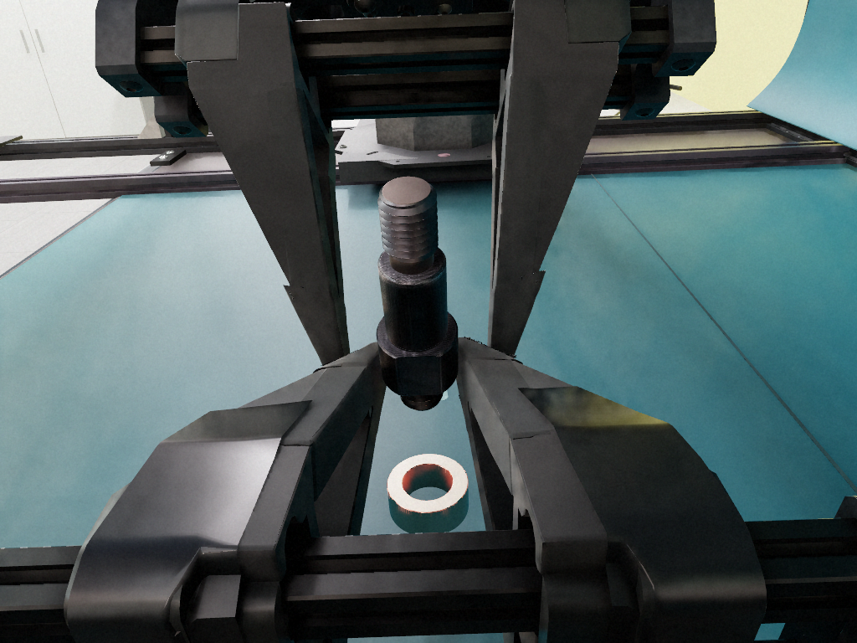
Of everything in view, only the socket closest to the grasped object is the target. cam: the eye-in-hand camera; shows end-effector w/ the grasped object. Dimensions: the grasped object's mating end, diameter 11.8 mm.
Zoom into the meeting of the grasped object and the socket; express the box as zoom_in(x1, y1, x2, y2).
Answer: zoom_in(190, 210, 610, 630)
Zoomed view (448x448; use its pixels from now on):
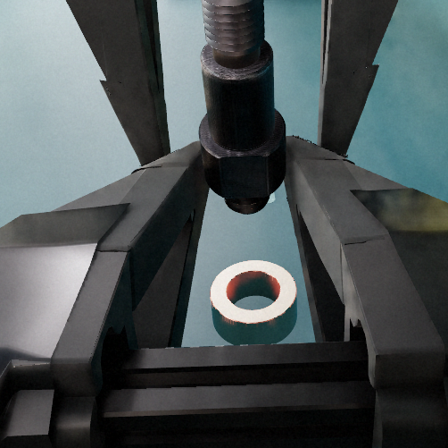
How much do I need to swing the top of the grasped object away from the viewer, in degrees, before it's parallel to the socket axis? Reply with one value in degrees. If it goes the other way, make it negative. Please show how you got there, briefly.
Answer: If it were straight, the grasped object would be seen about 53° from end-on
It's seen about 37° from end-on
Its top leans 53 - 37 = 16° toward the viewer, so its leading end points away from the viewer
Answer: 16
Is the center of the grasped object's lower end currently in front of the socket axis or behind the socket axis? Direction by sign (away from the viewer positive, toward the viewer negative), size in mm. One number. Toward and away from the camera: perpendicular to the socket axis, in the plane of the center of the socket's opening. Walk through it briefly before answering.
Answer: Leading end at (246, 198), socket at (253, 289)
Gap along the axis ≈ 34.3 mm
Pushed straight in, it lands at (252, 295)
Its miss has a component of 6.1 px toward the viewer
Scale that way ≈ 2.55 px/mm
Offset = 6.1 / 2.55 = 2.4 mm
Answer: -2.4
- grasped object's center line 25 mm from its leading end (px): (241, 132)
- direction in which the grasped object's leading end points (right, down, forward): [0.04, 0.70, 0.72]
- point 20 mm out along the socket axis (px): (249, 235)
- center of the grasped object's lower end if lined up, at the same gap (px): (247, 192)
